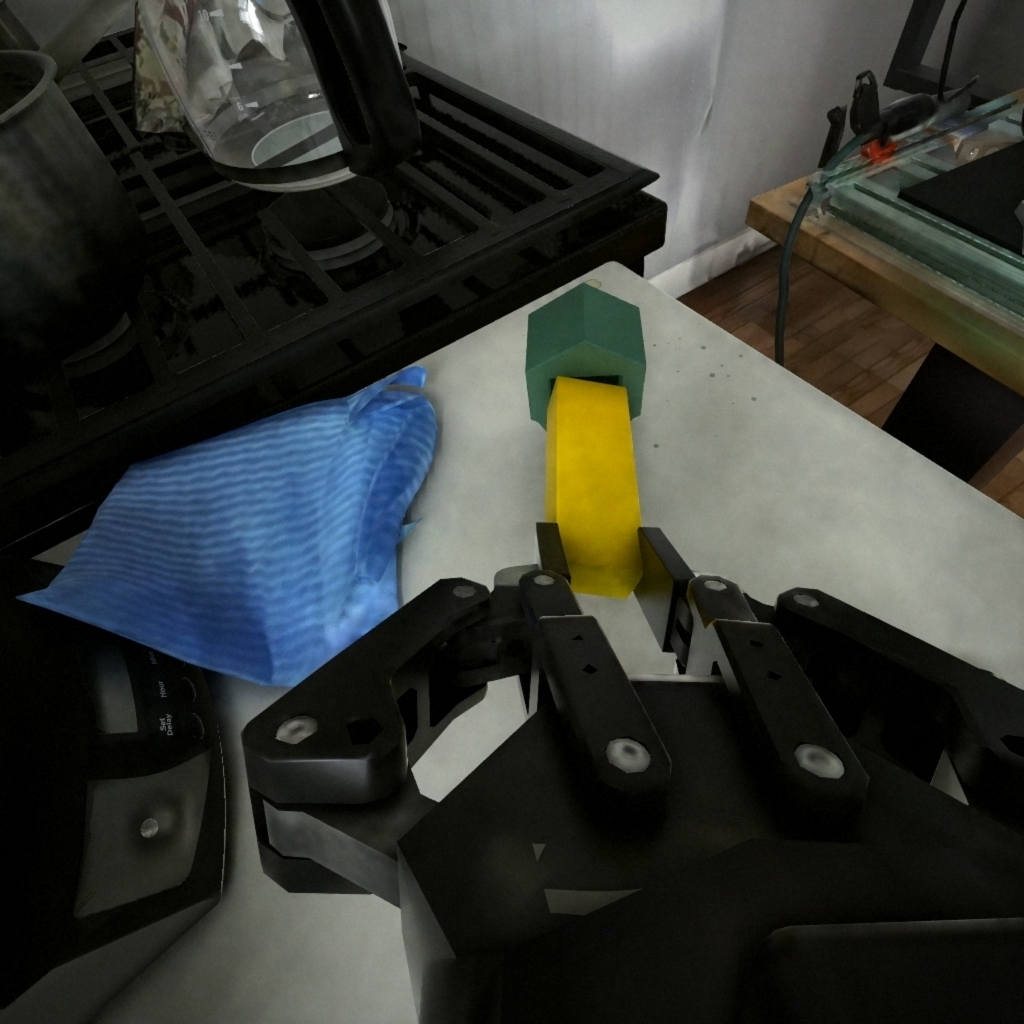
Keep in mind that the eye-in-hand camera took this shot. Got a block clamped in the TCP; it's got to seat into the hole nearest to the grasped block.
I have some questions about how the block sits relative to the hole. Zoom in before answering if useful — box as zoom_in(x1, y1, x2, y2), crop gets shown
zoom_in(440, 300, 820, 680)
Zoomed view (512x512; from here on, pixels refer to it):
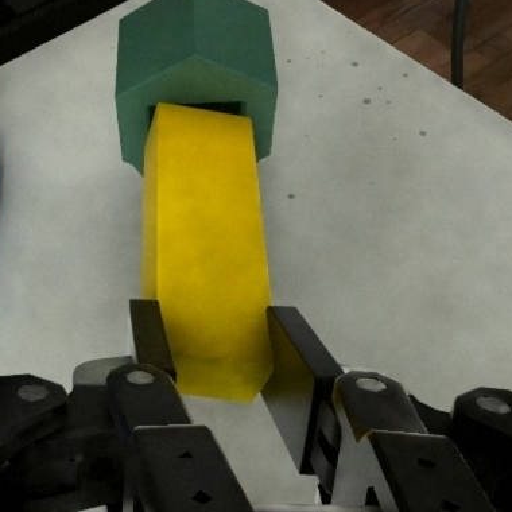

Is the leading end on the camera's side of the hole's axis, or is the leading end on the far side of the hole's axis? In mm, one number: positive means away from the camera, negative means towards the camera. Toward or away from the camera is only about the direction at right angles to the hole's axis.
0

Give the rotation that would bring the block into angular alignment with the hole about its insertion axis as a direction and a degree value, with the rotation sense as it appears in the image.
anticlockwise 16 deg

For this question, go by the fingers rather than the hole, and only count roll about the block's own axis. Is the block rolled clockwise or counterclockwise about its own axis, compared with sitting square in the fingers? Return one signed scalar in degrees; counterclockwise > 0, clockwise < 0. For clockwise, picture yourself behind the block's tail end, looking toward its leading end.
-7

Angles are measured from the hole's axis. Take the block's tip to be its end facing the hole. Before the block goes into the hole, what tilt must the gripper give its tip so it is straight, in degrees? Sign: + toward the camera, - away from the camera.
+3°

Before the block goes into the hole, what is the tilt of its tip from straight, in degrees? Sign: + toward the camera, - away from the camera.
-3°

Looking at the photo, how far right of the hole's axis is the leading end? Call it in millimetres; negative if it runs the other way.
0

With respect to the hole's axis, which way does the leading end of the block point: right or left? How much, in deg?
0 degrees

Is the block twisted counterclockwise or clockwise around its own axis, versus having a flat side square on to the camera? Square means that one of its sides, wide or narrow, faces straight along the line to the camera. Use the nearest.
clockwise

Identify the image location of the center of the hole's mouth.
(195, 128)

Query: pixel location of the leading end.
(196, 132)

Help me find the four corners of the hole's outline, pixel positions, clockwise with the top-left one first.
(145, 105), (246, 100), (243, 149), (148, 153)

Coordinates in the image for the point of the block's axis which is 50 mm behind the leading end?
(202, 265)

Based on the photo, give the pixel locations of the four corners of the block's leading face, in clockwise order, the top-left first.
(157, 100), (252, 116), (232, 161), (143, 147)

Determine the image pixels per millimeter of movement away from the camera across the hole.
2.5

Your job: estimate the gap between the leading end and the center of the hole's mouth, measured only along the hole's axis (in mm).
2 mm

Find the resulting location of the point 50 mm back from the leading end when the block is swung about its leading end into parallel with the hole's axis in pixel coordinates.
(200, 270)

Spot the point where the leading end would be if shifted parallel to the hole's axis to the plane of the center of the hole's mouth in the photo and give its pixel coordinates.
(196, 127)
